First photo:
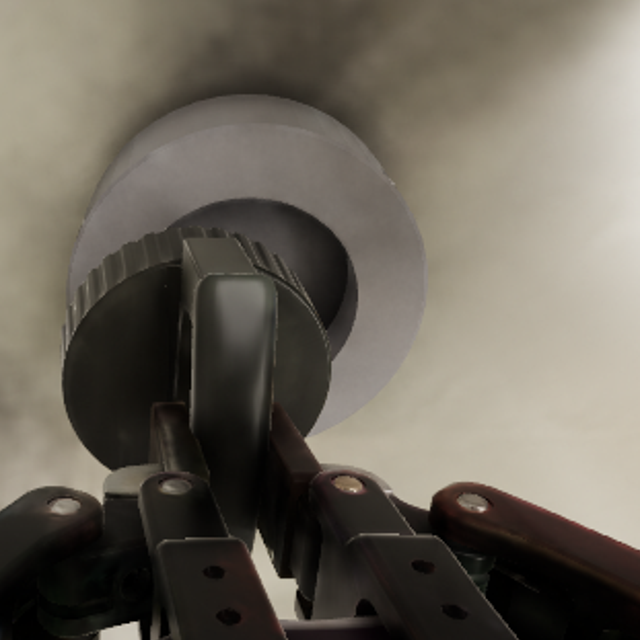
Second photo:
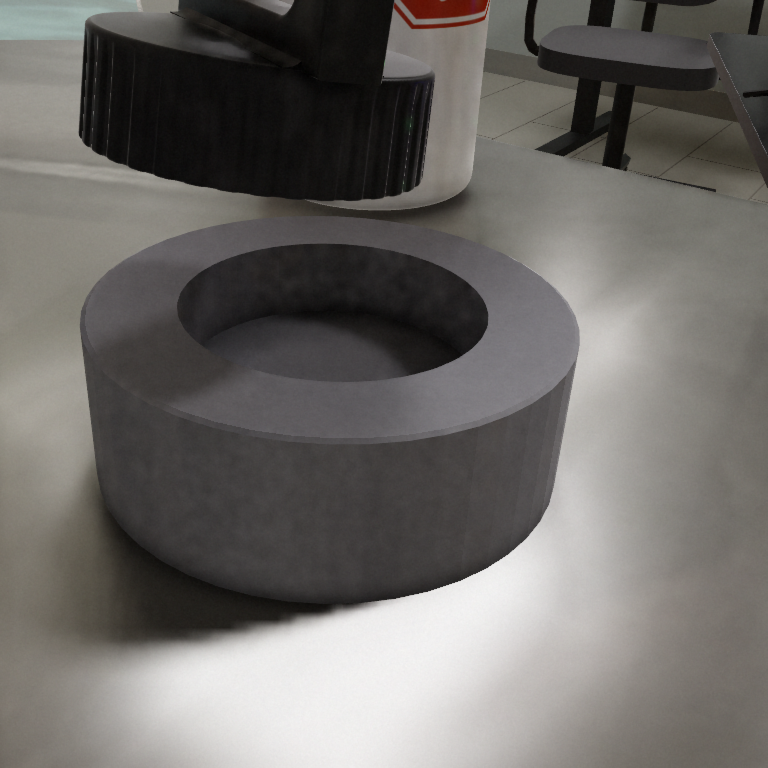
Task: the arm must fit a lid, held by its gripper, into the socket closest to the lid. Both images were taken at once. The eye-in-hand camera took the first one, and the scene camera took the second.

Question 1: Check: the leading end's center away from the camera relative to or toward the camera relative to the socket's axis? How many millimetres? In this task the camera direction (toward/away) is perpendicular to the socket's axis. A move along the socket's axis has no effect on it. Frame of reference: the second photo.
3.3 mm toward
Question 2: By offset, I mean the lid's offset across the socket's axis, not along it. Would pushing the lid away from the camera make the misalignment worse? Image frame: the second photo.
No
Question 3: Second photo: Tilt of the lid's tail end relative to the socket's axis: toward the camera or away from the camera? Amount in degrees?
5° away
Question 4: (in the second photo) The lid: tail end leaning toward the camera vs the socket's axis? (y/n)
No
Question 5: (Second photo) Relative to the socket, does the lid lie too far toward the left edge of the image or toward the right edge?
It lies too far toward the left edge.
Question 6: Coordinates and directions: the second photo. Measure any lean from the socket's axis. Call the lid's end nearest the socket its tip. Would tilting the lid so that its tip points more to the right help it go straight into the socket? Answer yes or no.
yes
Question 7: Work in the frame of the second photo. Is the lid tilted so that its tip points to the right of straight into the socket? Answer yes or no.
no
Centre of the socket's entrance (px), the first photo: (242, 307)
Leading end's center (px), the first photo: (186, 348)
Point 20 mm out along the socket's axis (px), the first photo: (245, 337)
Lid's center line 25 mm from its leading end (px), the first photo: (199, 393)
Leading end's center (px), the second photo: (255, 154)
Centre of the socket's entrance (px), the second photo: (334, 303)
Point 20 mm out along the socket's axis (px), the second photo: (337, 221)
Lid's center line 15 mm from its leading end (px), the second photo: (262, 79)
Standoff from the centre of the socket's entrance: 35.3 mm
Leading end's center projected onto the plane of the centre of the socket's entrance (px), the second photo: (256, 308)
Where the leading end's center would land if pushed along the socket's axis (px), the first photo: (188, 293)
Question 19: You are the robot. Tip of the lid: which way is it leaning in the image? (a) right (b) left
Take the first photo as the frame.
b
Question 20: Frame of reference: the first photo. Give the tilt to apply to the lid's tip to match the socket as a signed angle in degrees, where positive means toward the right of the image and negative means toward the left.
+8°
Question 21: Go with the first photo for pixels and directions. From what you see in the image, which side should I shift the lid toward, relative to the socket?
The right
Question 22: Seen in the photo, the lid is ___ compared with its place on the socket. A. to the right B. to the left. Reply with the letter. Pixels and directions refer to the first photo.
B
